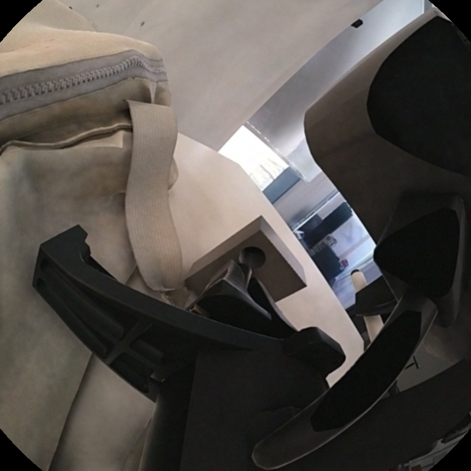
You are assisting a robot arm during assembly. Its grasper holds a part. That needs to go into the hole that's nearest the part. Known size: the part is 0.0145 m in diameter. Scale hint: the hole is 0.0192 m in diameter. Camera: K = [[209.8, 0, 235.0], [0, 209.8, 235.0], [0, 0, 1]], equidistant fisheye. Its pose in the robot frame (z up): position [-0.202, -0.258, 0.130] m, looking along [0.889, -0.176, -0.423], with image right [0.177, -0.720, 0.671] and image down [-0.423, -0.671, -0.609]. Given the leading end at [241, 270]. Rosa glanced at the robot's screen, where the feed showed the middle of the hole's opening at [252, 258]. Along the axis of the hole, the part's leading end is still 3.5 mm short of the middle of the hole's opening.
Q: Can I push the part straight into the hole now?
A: Not yet. Tilt the part's tail end 5.2° to the right and 6.9° toward the viewer, pivoting on its leading end. Move the part 6.1 mm to the right and 9.6 mm toward the viewer. Then slide it straight in.
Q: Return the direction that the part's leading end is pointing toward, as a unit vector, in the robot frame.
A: [0.99, 0.06, 0.15]
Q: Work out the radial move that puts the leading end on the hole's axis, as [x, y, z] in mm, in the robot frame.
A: [-0.1, 0.9, 11.3]
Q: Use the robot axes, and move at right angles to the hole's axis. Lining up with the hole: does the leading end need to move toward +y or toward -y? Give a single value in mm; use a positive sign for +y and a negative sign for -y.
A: 0.9
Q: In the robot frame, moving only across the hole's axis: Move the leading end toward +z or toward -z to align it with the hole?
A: +z
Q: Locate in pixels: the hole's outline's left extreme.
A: [238, 256]
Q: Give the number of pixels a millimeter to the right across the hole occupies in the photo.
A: 1.4
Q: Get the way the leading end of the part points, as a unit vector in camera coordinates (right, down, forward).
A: [0.23, -0.55, 0.80]
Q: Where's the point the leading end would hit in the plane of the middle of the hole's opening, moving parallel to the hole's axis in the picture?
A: [242, 267]
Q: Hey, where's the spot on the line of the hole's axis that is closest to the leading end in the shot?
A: [251, 261]
